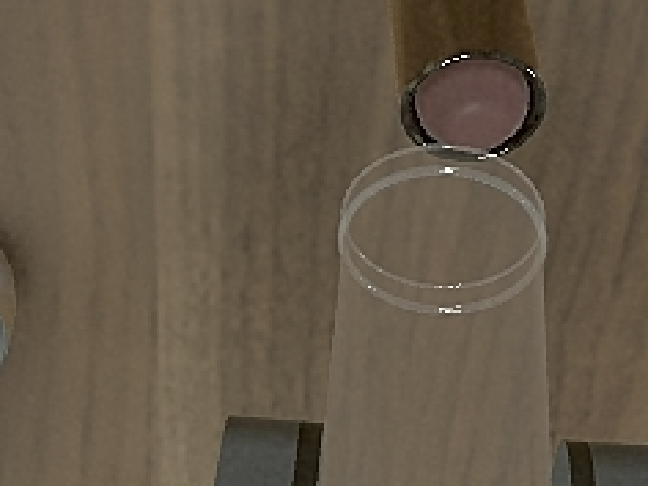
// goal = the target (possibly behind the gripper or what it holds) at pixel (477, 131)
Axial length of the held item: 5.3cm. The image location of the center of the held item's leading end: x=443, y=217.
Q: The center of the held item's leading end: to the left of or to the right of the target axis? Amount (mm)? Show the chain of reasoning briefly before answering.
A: Leading end at x=443, y=217, target at x=477, y=131
Gap along the axis ≈ 15.4 mm
Pushed straight on, it lands at x=428, y=101
Its miss has a component of 44.0 px left
Scale that way ≈ 10.18 px/mm
Offset = 44.0 / 10.18 = 4.3 mm
=> Left, 4.3 mm

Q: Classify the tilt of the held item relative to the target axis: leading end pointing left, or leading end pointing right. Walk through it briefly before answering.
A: Leading end at x=443, y=217
20 mm back along its center line: x=437, y=405
If it were straight, that would be at x=466, y=406
The difference has a component of 28.2 px left
At about 12.87 px/mm, that's 28.2 / 12.87 = 2.2 mm
Its tail end leans asin(2.2 / 20) = 6° that way, so its leading end points right
=> Right

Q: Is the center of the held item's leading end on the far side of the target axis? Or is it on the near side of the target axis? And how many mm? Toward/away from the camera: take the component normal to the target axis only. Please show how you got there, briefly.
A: Leading end at x=443, y=217, target at x=477, y=131
Gap along the axis ≈ 15.4 mm
Pushed straight on, it lands at x=428, y=101
Its miss has a component of 35.6 px to the near side
Scale that way ≈ 7.48 px/mm
Offset = 35.6 / 7.48 = 4.8 mm
=> Near side, 4.8 mm

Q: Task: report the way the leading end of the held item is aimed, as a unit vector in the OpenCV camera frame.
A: [0.03, -0.59, 0.80]

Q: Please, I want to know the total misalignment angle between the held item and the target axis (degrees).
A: 6°
